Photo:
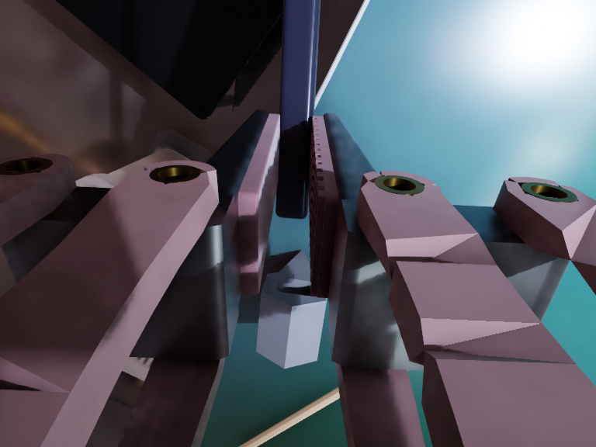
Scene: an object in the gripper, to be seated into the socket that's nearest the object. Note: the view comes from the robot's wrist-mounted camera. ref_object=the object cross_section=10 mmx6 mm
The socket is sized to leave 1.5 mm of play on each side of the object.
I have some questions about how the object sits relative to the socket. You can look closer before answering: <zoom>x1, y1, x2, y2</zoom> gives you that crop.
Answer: <zoom>160, 130, 440, 410</zoom>
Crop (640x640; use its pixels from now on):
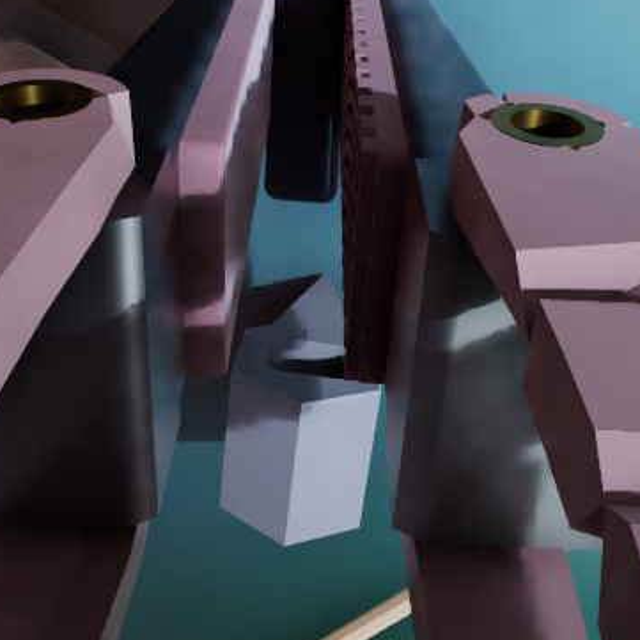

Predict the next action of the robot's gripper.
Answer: Swing the object's back end 3.8° to the right and 9.8° toward the viewer, pivoting on its leading end. Roll it 6.7° anticlockwise, as seen from its back end. Move the object 3.7 mm to the right and 3.9 mm toward the viewer. Then slide it straight in.

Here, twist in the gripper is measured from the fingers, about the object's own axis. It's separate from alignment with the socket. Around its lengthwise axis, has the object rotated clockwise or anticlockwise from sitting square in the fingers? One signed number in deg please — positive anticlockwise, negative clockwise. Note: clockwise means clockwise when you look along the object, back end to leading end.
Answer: -10.8

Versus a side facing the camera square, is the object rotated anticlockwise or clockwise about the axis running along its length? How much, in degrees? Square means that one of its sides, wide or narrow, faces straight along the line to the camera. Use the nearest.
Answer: clockwise, 11.4°
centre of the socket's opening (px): (310, 357)
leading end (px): (301, 200)
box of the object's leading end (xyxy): [264, 194, 338, 206]
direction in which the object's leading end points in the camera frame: [-0.05, 0.98, 0.20]
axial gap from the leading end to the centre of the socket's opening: 21.6 mm
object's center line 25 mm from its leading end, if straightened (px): (322, 12)
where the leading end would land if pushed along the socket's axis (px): (286, 340)
